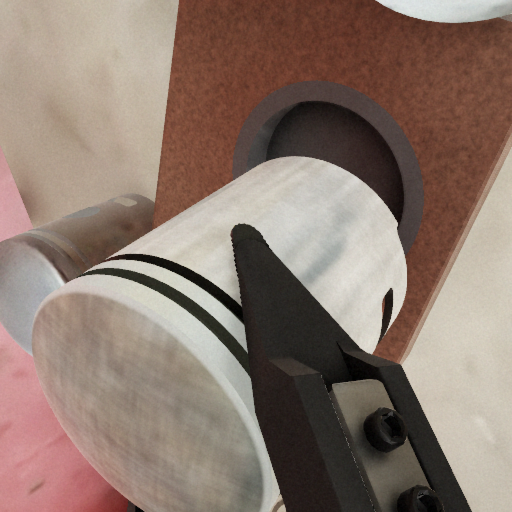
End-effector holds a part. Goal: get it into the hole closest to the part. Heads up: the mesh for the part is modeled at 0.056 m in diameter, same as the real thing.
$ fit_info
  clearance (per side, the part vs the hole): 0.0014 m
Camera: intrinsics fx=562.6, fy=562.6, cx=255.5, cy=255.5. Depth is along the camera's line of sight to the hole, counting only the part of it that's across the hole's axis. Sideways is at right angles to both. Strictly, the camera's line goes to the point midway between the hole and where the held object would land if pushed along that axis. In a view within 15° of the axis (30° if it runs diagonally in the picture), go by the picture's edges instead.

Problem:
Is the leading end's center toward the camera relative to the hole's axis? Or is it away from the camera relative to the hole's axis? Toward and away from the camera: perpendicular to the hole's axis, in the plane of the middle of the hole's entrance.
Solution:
toward
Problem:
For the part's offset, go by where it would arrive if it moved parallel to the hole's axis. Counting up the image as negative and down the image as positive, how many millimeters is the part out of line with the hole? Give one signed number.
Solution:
+14.6 mm
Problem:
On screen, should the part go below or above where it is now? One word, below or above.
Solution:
above
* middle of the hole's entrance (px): [318, 190]
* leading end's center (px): [309, 255]
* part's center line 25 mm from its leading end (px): [261, 301]
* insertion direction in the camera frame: [0.55, -0.37, 0.74]
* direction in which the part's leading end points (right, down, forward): [0.52, -0.44, 0.73]
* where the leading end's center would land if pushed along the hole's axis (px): [366, 212]
